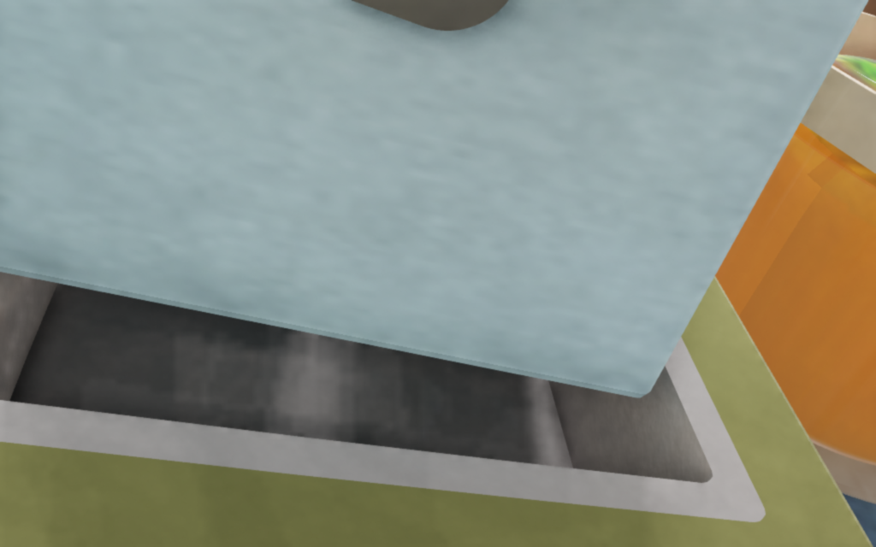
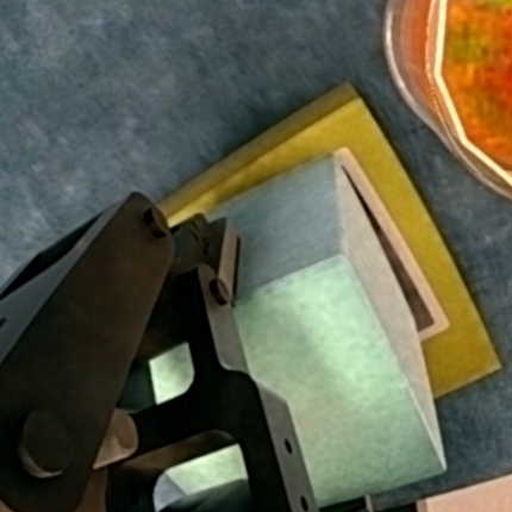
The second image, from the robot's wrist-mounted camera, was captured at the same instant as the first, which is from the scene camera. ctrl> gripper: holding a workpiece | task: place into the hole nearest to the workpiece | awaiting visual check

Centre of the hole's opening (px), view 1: (354, 220)
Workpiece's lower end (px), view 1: (342, 165)
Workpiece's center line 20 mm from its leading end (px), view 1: (375, 22)
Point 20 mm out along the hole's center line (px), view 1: (393, 74)
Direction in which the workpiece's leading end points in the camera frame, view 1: [-0.26, 0.78, 0.57]
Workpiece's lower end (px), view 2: (284, 280)
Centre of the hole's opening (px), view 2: (303, 297)
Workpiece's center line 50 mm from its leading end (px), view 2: (276, 374)
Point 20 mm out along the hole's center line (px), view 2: (303, 329)
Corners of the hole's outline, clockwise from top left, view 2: (162, 271), (340, 160), (436, 323), (274, 399)
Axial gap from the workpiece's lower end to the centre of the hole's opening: 0.2 cm
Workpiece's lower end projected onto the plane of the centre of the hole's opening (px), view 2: (284, 278)
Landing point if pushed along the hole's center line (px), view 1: (340, 175)
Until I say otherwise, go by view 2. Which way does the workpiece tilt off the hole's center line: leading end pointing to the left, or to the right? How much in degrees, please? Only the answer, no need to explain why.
Right, 1°
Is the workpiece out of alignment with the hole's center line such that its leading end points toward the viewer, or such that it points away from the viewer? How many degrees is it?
0°
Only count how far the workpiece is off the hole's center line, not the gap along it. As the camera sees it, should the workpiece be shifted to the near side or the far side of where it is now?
the far side
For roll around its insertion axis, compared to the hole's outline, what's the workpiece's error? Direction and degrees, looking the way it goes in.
Clockwise 5°
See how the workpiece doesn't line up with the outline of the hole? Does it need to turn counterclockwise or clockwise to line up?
counterclockwise
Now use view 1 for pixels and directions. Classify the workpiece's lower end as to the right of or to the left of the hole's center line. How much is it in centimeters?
Left, 0.3 cm
